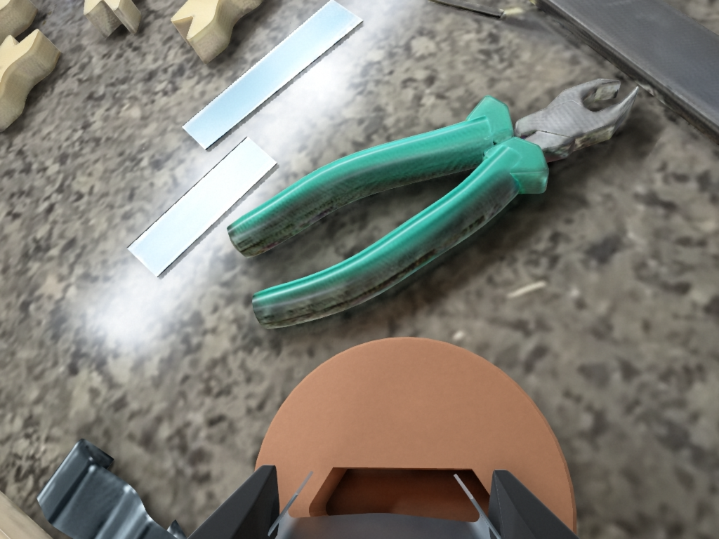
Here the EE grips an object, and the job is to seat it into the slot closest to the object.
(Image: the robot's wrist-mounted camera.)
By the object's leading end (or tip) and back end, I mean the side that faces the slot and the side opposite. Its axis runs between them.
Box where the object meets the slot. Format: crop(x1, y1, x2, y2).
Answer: crop(170, 159, 550, 539)
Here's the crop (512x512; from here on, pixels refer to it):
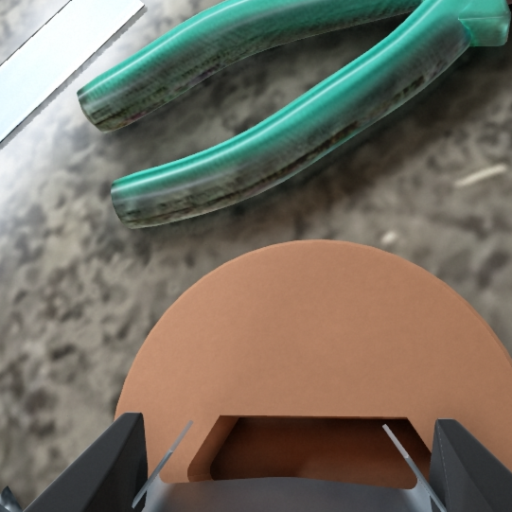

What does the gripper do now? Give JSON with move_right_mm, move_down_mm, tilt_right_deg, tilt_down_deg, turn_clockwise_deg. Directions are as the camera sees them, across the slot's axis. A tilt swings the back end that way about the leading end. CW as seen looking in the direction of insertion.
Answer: {"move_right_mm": 2.8, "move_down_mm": -0.4, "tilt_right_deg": -11, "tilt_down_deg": -12, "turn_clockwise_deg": 0}
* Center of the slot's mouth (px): [310, 453]
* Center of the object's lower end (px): [287, 456]
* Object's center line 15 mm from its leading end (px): [287, 479]
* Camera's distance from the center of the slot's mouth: 13.8 cm

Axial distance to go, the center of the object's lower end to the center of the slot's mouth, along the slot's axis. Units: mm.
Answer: Hard to tell from nearly end-on: roughly 3 to 18 mm. A side view would settle it.
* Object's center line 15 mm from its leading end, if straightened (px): [267, 458]
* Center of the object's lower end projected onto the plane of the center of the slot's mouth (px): [295, 455]
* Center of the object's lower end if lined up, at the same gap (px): [303, 453]
